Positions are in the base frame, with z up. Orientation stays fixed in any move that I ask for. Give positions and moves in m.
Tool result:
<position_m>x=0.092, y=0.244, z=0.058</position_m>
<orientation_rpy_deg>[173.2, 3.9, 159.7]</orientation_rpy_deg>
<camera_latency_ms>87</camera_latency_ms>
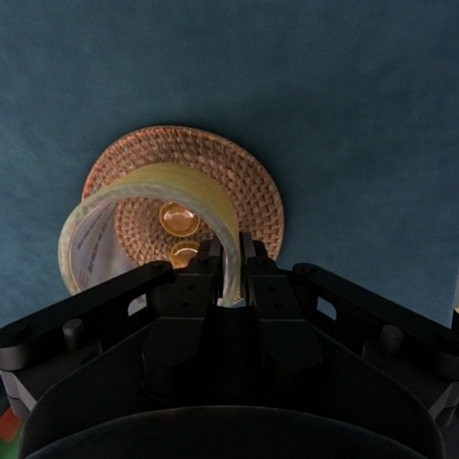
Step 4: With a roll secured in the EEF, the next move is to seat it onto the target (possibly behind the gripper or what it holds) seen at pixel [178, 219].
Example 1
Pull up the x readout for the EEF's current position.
0.092 m
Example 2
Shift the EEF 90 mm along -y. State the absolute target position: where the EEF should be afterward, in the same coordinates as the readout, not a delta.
x=0.092, y=0.154, z=0.058
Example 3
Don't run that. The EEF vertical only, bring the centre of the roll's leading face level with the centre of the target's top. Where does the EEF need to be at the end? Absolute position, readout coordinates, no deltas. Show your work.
Now at x=0.092, y=0.244, z=0.058
Move by x=0.000, y=0.000, z=-0.017
x: 0.092 + 0.000 = 0.092
y: 0.244 + 0.000 = 0.244
z: 0.058 - 0.017 = 0.041
Answer: x=0.092, y=0.244, z=0.041
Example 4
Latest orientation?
[173.2, 3.9, 159.7]
